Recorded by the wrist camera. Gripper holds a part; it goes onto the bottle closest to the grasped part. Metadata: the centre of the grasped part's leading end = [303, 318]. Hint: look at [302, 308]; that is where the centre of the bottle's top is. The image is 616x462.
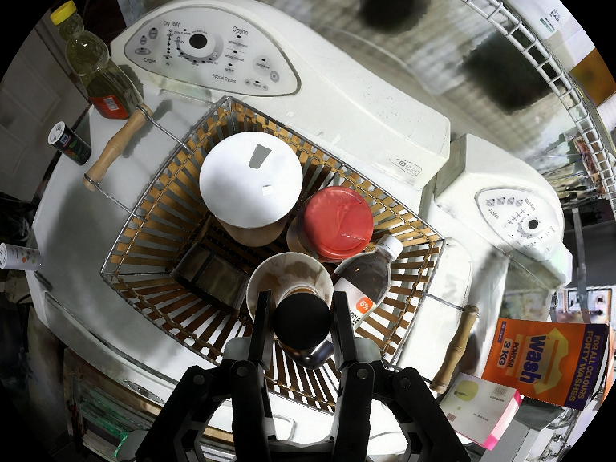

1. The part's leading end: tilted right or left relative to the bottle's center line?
Right

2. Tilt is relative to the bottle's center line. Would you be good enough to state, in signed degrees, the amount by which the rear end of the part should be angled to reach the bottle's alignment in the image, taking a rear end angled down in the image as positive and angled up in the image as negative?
+4°

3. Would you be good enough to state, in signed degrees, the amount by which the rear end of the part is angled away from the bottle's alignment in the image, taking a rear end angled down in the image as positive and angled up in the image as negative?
-4°

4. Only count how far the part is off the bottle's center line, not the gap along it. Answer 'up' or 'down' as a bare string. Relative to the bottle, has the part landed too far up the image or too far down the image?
down

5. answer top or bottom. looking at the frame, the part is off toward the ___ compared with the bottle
bottom

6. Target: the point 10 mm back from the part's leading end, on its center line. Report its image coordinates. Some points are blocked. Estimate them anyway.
[302, 320]

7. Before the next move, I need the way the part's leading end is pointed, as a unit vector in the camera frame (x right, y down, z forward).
[0.01, 0.24, 0.97]

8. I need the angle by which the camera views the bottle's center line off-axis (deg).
14°

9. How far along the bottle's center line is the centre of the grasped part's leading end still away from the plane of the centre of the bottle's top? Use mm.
Unclear when looking along the axis: probably 0 to 7 mm. A look from the side would settle it.

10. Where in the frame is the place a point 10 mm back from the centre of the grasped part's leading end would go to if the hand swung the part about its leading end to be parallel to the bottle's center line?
[306, 322]

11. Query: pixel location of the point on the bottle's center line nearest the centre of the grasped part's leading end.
[303, 309]

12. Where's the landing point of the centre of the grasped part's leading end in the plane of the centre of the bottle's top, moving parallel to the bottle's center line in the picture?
[301, 316]
